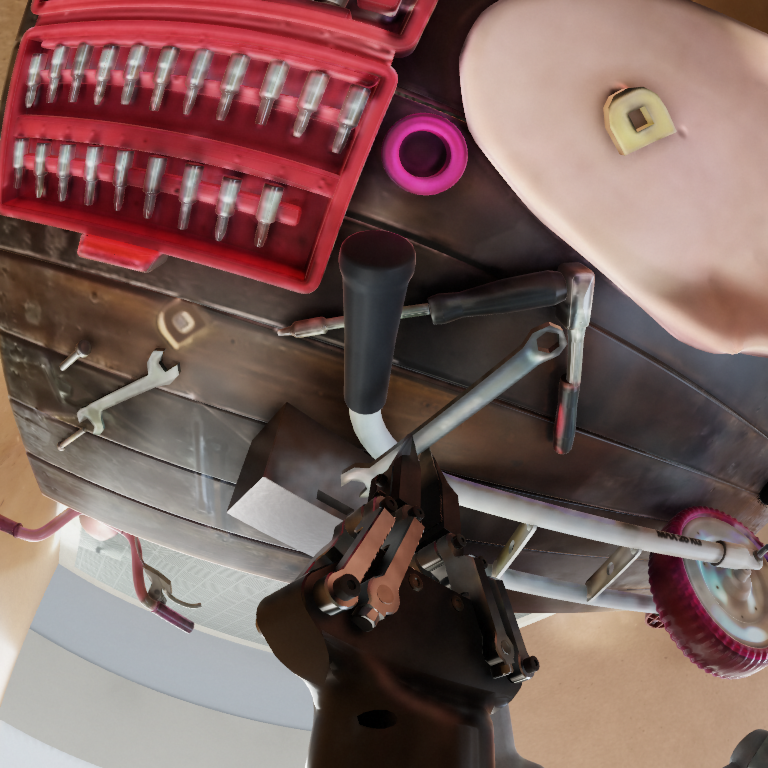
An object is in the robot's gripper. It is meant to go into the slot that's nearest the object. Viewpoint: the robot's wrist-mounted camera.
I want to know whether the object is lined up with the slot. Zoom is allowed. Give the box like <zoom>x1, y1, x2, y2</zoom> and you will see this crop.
<zoom>280, 380, 490, 590</zoom>
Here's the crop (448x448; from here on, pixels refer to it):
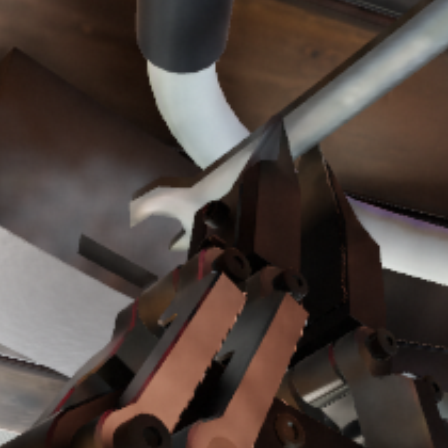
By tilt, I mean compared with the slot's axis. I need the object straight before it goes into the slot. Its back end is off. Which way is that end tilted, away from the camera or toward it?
Toward the camera.
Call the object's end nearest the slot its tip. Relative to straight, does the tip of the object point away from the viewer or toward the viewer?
away
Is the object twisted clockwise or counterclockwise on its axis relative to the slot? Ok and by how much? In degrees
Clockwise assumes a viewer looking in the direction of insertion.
7 deg clockwise
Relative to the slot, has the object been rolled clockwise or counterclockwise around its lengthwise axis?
clockwise
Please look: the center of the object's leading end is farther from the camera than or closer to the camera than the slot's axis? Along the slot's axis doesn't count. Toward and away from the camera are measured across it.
farther
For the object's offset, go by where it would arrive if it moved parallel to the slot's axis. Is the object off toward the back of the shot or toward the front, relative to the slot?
Toward the back
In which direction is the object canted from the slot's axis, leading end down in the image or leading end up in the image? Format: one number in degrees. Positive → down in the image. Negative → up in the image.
-2
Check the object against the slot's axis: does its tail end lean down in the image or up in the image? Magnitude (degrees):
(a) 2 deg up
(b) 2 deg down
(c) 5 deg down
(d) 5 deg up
b
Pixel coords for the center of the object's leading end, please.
(150, 234)
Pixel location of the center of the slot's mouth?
(119, 265)
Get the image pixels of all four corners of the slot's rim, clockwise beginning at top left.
(80, 233), (158, 276), (157, 296), (77, 253)
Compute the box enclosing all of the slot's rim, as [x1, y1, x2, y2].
[77, 233, 158, 296]
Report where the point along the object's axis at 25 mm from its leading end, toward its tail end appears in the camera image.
(206, 195)
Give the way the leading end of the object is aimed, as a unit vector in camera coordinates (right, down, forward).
[-0.65, 0.58, 0.50]
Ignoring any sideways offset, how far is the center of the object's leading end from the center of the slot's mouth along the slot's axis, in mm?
14.4 mm
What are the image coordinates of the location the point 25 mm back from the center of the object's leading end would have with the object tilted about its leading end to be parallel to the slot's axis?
(209, 189)
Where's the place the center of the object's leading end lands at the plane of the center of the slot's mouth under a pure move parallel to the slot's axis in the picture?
(118, 258)
